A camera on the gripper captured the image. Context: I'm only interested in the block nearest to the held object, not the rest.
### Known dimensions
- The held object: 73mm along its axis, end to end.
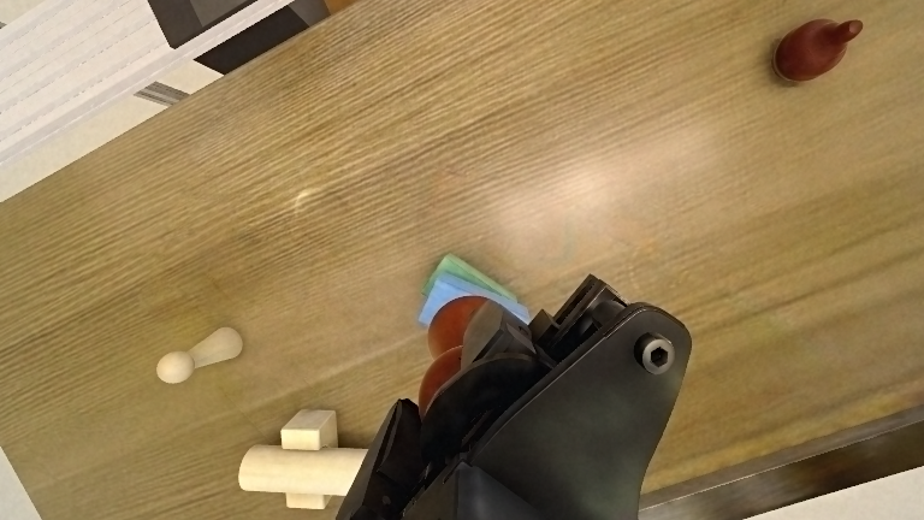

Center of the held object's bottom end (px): [472, 338]
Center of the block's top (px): [473, 320]
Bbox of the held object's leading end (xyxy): [427, 294, 517, 381]
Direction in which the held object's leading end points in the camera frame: [0.03, -0.12, 0.99]
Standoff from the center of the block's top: 53 mm
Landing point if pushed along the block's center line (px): [479, 309]

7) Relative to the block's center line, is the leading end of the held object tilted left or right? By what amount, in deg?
Left, 4°

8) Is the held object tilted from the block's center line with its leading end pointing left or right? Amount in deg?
Left, 4°

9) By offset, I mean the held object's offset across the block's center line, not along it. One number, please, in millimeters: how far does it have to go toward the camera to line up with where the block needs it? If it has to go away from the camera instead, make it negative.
-7 mm

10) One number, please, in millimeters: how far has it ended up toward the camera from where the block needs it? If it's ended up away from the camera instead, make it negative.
+7 mm
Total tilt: 4°
